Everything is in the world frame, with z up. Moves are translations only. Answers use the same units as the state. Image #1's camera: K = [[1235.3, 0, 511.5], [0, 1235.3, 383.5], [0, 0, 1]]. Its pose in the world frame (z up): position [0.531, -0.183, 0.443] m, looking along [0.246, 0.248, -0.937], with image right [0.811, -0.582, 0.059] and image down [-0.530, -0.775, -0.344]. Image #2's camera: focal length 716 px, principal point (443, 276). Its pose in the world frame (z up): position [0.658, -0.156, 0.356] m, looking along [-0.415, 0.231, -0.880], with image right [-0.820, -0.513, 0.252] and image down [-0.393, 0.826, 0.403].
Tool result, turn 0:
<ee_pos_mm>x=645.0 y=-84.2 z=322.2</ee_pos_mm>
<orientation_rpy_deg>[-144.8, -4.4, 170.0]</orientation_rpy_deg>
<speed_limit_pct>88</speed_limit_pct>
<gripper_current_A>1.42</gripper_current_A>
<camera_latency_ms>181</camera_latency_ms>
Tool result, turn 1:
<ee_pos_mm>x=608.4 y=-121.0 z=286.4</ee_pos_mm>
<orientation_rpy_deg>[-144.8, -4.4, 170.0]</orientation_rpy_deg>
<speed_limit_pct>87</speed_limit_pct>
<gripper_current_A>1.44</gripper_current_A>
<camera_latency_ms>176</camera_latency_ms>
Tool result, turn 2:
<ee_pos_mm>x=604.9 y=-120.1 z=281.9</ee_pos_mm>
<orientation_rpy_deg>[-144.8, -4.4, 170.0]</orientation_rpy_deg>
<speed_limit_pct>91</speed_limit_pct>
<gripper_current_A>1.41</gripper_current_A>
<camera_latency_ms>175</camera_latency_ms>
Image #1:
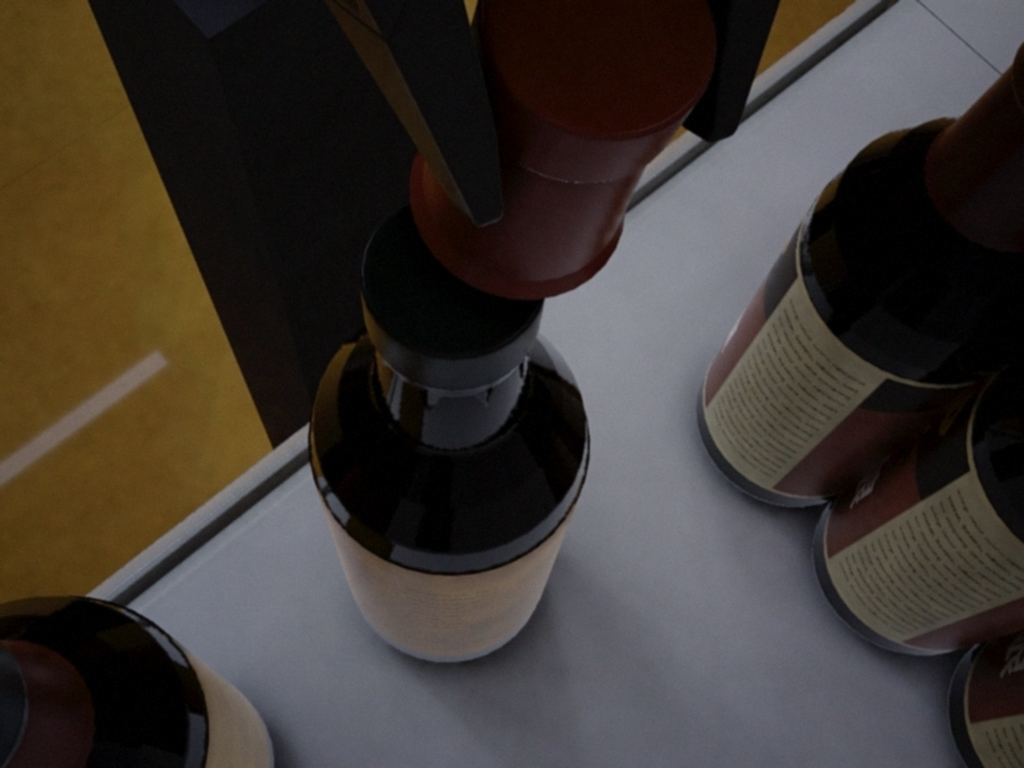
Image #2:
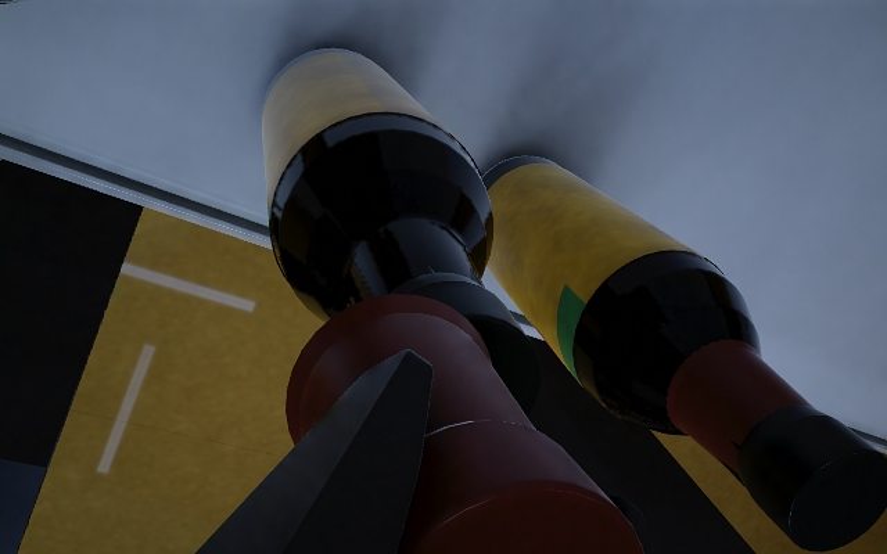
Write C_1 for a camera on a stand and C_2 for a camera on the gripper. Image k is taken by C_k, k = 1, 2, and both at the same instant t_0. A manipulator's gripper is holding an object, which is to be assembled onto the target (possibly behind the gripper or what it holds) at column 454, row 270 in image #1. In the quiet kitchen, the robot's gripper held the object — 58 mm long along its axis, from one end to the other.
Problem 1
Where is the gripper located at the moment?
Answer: x=604.9 y=-120.1 z=281.9
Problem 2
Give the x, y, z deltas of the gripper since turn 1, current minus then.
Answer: x=-3.5 y=0.9 z=-4.5
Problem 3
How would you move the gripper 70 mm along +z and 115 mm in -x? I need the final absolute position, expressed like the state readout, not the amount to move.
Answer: x=489.9 y=-120.1 z=351.9
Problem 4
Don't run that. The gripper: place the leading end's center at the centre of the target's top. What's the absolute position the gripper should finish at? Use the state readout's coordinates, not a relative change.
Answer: x=589.2 y=-122.8 z=274.8
